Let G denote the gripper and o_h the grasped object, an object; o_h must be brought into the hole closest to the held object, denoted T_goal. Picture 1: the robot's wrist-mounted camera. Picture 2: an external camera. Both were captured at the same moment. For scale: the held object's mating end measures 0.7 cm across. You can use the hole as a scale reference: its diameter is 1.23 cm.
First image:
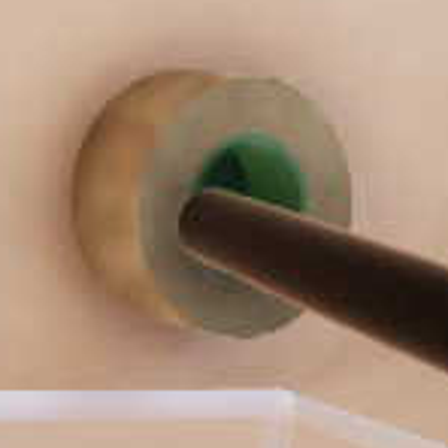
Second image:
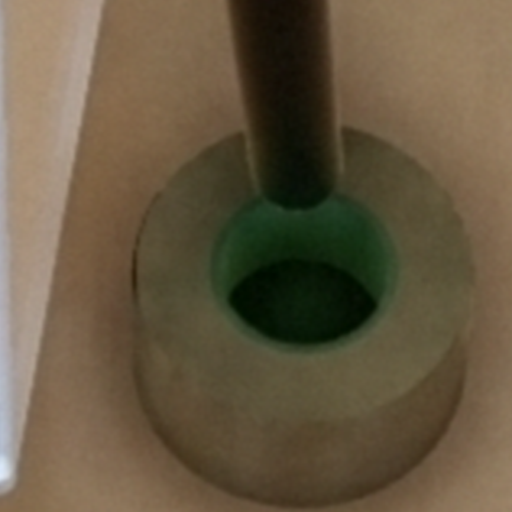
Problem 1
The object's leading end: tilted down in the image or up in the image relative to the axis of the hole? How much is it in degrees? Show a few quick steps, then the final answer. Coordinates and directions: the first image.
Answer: Leading end at (200, 220)
30 mm back along its center line: (371, 290)
If it were straight, that would be at (377, 259)
The difference has a component of 32.1 px down in the image
At about 12.74 px/mm, that's 32.1 / 12.74 = 2.5 mm
Its tail end leans asin(2.5 / 30) = 5° that way, so its leading end points up in the image
Answer: 5° up
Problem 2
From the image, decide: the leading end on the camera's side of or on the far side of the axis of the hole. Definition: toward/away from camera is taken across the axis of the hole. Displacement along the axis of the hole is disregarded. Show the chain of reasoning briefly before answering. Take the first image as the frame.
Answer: The first image: leading end at (200, 220), hole at (248, 205)
The second image: leading end at (298, 181), hole at (303, 269)
Let g be the gap along the axis, d the offset away from the first image's camera, and s the offset downward in the first image
s ≈ 2.2 mm
In the first image it looks -4.3 mm out along the axis: 0.52 g + 0.86 d - 0.01 s = -4.3
In the second image it looks 6.4 mm out along the axis: 0.45 g - 0.87 d + 0.21 s = 6.4
Solving: g = 1.6 mm, d = -6.0 mm
Answer: camera's side
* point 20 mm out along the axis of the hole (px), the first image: (362, 228)
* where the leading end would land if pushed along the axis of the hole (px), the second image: (297, 191)
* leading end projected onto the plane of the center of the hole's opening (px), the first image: (192, 218)
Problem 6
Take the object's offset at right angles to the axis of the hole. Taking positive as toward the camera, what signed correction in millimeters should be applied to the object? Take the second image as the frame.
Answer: +6.4 mm
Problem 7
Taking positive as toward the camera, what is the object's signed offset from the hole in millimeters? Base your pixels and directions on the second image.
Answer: -6.4 mm
